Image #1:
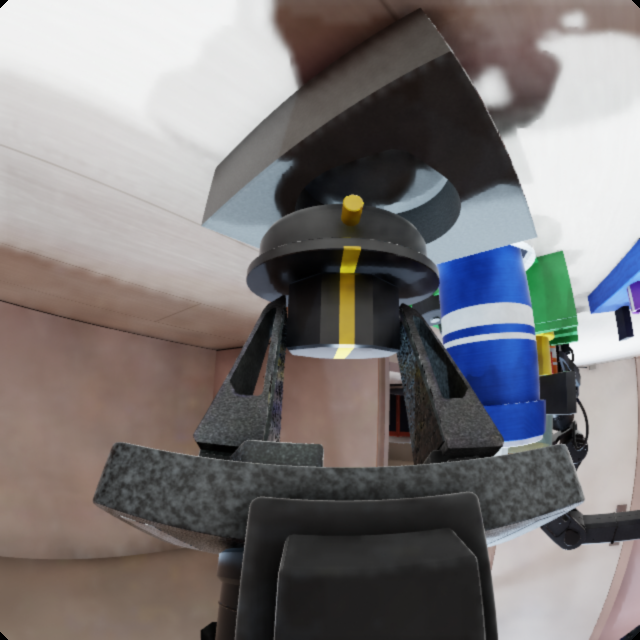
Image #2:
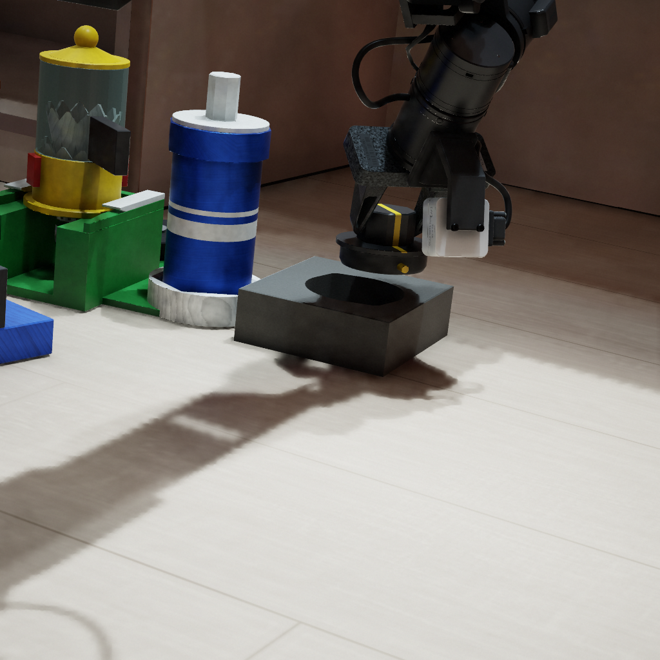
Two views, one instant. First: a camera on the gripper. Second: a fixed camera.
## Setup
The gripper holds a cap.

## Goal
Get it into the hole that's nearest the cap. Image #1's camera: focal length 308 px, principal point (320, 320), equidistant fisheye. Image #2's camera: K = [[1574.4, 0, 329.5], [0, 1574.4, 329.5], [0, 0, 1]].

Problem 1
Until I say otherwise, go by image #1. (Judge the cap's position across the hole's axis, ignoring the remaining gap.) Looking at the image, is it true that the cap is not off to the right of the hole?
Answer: Yes
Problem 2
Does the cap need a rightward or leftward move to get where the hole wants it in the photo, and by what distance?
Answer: Rightward, 16.8 mm
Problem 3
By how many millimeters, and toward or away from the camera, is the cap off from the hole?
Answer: 10.1 mm toward the camera.
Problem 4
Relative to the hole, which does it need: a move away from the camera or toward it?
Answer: away
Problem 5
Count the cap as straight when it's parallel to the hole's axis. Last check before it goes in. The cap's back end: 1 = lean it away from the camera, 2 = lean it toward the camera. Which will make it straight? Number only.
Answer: 2
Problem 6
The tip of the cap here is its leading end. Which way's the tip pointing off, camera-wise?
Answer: Toward the camera.
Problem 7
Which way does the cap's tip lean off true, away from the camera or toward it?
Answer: Toward
